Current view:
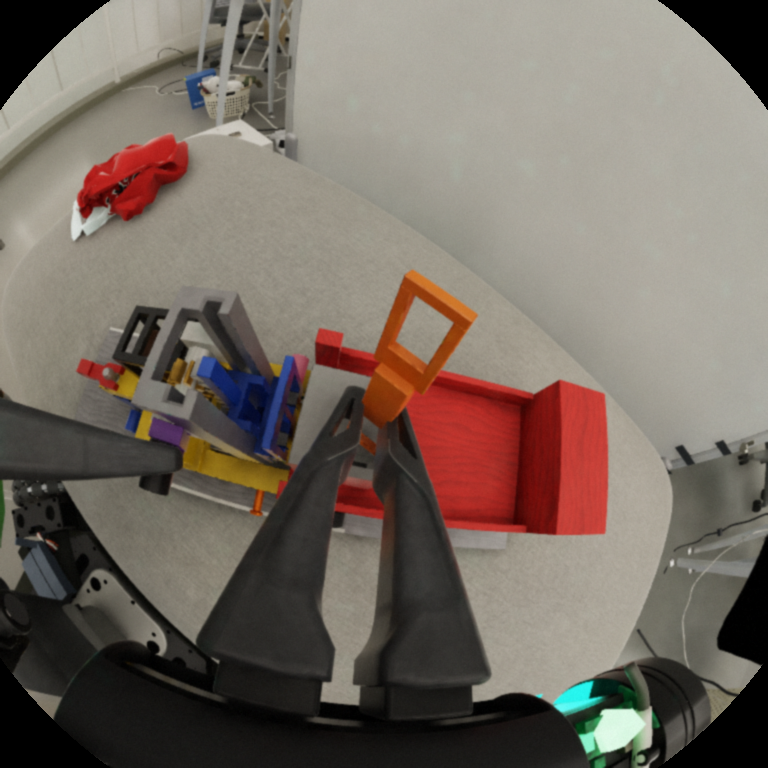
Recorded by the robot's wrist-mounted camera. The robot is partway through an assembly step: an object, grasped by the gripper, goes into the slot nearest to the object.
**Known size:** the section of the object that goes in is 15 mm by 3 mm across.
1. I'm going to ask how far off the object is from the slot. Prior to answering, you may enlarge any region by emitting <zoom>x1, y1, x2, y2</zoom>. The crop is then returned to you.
<zoom>270, 360, 430, 520</zoom>
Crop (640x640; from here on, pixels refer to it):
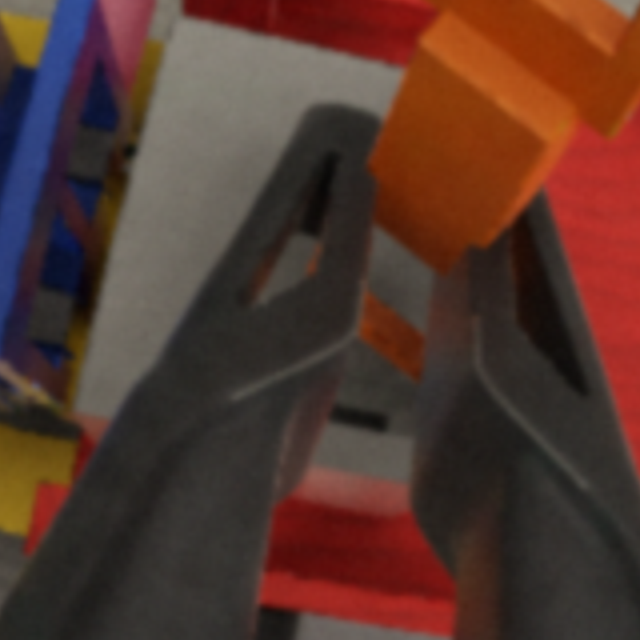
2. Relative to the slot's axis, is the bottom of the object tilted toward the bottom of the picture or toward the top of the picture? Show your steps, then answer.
Bottom at (374, 330)
50 mm back along its center line: (538, 19)
If it were straight, that would be at (500, 160)
The difference has a component of 150.0 px toward the top of the picture
At about 16.63 px/mm, that's 150.0 / 16.63 = 9.0 mm
Its top leans asin(9.0 / 50) = 10° that way, so its bottom points toward the bottom of the picture
Answer: down
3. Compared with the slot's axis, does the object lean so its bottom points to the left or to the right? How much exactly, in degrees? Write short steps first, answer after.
Bottom at (374, 330)
50 mm back along its center line: (538, 19)
If it were straight, that would be at (500, 160)
The difference has a component of 45.2 px to the right
At about 17.38 px/mm, that's 45.2 / 17.38 = 2.6 mm
Its top leans asin(2.6 / 50) = 3° that way, so its bottom points to the left
Answer: 3 degrees left
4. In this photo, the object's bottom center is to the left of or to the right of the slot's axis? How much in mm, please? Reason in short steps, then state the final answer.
Bottom at (374, 330), slot at (330, 393)
Gap along the axis ≈ 1.7 mm
Pushed straight in, it lands at (371, 333)
Its miss has a component of 39.9 px to the right
Scale that way ≈ 10.91 px/mm
Offset = 39.9 / 10.91 = 3.7 mm
Answer: 3.7 mm right
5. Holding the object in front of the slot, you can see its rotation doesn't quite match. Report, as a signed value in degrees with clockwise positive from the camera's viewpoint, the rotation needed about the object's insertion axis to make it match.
-29 degrees
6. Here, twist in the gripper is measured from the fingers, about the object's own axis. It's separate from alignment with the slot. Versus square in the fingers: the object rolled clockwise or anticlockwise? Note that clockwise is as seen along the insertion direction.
clockwise
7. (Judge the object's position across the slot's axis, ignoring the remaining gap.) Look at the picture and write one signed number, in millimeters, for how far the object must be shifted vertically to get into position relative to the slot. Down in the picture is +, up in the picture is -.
+5.7 mm
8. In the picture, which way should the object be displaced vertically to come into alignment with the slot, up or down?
Down
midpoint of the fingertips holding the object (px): (443, 137)
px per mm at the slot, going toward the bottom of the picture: 10.9
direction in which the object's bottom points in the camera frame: [-0.24, 0.51, 0.82]
